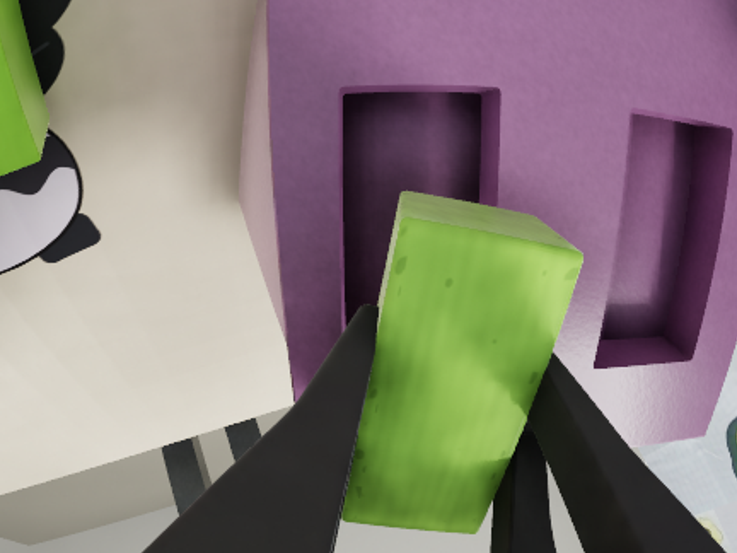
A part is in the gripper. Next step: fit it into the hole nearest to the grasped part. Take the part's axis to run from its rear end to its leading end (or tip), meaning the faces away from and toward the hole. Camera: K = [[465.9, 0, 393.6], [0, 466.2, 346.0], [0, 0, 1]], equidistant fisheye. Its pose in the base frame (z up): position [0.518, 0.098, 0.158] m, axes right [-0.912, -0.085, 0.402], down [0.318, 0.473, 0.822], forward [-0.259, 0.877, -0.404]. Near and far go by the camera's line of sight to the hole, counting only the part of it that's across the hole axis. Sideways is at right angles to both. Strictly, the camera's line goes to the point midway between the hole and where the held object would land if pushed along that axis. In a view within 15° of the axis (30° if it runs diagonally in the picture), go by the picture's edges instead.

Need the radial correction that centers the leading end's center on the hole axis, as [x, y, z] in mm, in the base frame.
[-0.1, -15.8, -12.3]
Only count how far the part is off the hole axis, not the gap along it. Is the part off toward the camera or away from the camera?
away from the camera
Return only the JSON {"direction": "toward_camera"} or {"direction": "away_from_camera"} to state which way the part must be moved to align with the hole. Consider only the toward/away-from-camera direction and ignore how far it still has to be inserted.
{"direction": "toward_camera"}
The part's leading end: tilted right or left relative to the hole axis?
right
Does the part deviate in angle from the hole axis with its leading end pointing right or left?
right
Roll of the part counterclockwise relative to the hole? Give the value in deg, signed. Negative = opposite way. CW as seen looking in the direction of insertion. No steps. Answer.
-10.4
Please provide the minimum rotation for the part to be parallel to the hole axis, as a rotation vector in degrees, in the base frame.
[0, -3, -3]
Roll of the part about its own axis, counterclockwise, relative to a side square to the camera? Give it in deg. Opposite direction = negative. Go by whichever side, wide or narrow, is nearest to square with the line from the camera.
-20.0
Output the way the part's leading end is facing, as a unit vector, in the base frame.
[-0.39, 0.56, -0.73]
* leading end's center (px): (435, 338)
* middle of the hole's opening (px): (417, 240)
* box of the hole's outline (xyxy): [332, 85, 501, 379]
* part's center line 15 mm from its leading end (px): (441, 374)
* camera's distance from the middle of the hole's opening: 10.0 cm
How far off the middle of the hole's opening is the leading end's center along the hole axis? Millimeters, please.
Unclear from nearly end-on: about 0 to 9 mm. A side view would help.
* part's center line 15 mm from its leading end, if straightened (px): (446, 372)
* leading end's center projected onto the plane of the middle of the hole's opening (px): (431, 325)
